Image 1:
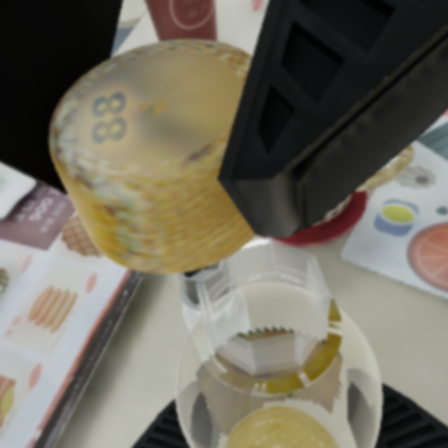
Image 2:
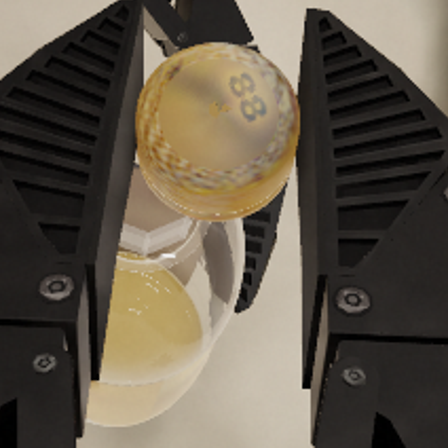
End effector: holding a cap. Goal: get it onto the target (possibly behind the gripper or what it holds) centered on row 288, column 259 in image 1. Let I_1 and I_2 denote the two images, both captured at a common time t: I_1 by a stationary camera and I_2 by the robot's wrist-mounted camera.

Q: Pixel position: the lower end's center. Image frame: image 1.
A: (175, 194)
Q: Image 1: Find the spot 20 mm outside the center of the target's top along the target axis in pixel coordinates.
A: (250, 219)
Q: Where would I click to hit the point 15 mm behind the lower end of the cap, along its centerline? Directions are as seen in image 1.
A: (158, 114)
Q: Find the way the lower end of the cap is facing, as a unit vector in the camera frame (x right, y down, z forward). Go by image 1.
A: [0.20, 0.50, 0.84]
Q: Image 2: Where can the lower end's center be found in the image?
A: (216, 146)
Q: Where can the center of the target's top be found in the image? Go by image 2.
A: (147, 181)
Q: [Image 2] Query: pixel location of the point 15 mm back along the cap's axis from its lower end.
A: (218, 116)
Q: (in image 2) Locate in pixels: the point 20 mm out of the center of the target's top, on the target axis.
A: (153, 147)
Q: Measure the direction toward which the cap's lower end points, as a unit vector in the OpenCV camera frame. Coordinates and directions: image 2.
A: [-0.08, 0.43, 0.90]
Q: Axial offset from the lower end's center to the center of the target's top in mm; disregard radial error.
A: 24 mm
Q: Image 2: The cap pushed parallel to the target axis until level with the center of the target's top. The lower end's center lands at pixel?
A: (203, 185)
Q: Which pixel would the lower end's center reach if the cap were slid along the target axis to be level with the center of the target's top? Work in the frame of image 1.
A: (201, 276)
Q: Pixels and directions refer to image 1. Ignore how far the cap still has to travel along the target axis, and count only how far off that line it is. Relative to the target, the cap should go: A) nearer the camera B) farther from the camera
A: A
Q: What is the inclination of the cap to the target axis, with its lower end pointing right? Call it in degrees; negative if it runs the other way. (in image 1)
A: -4
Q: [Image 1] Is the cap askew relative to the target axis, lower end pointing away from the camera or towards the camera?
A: Away
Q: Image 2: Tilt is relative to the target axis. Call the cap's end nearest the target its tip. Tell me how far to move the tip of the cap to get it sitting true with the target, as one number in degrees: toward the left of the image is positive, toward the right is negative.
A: 5°
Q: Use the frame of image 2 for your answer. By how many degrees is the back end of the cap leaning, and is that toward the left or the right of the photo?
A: 5°, toward the left.
